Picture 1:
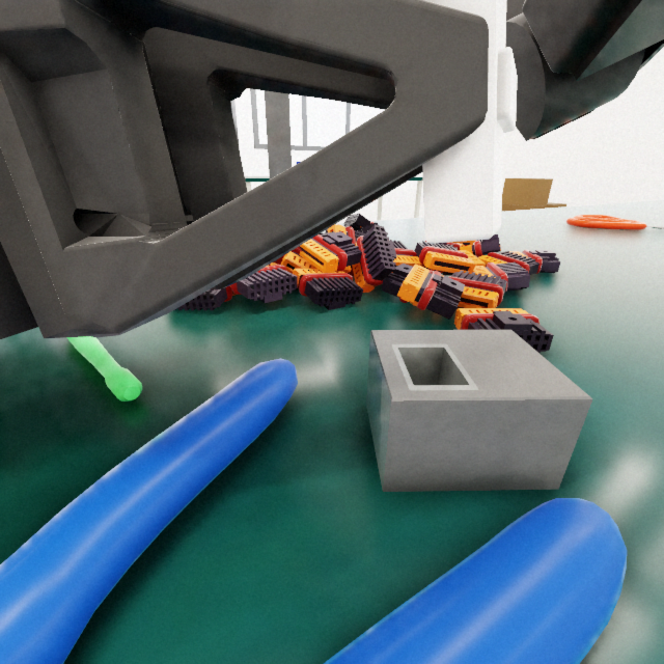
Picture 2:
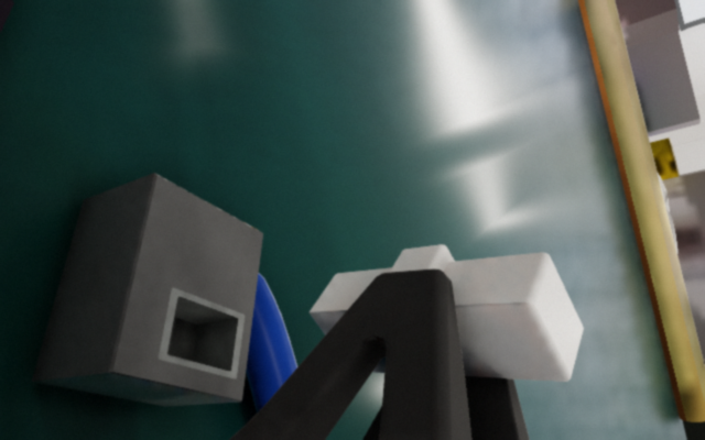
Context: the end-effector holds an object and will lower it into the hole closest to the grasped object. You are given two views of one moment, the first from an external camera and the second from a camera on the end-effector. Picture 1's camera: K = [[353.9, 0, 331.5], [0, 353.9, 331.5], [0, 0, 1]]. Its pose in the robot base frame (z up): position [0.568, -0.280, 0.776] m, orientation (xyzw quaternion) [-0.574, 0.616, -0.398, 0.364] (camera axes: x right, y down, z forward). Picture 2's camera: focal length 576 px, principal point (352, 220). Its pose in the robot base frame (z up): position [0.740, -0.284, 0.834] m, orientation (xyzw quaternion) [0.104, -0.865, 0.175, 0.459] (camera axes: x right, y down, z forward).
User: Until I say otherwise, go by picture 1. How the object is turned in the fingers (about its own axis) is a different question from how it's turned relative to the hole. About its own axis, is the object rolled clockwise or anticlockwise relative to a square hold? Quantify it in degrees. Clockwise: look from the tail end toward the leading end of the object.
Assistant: 16° clockwise

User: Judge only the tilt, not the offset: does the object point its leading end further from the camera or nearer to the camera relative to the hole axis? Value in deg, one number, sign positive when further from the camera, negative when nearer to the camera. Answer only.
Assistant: -4

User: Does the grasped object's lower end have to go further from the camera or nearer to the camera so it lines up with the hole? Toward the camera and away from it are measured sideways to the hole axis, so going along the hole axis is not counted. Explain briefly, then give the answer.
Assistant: Picture 1: leading end at (465, 236), hole at (430, 364)
Picture 2: leading end at (341, 322), hole at (205, 334)
Let g be the gap along the axis, d the offset away from picture 1's camera, and s the offset to the right in picture 1
s ≈ 3.4 mm
In picture 1 it looks 26.8 mm out along the axis: 0.88 g + 0.48 d - 0.01 s = 26.8
In picture 2 it looks 28.3 mm out along the axis: 0.68 g - 0.56 d + 0.48 s = 28.3
Solving: g = 34.0 mm, d = -6.4 mm
So: Further

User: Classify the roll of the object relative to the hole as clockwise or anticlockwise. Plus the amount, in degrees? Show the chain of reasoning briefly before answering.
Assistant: Across its leading end, its midline runs from (436, 239) to (497, 234)
Matched to the hole, that would run from (436, 240) to (494, 233)
So it's rolled about 30° clockwise
So: 30° clockwise

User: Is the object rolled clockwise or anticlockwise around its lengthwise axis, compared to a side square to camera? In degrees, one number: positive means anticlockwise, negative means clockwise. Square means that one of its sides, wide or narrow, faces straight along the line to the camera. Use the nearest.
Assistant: -9

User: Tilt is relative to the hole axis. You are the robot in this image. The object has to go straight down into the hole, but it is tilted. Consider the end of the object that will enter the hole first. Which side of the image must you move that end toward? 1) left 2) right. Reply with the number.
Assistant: 1
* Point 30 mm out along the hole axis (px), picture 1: (446, 249)
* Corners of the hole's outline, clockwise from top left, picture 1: (397, 347), (444, 347), (469, 385), (413, 385)
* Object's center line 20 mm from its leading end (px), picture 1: (464, 126)
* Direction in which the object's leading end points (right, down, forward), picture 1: [0.12, 0.94, 0.31]
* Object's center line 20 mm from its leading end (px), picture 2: (418, 320)
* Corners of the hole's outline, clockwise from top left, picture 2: (178, 295), (238, 318), (231, 371), (167, 354)
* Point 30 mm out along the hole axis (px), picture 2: (305, 320)
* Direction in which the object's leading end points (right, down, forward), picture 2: [-0.75, 0.14, 0.65]
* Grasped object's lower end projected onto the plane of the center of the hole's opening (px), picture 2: (227, 338)
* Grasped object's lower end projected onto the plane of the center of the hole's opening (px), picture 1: (442, 379)
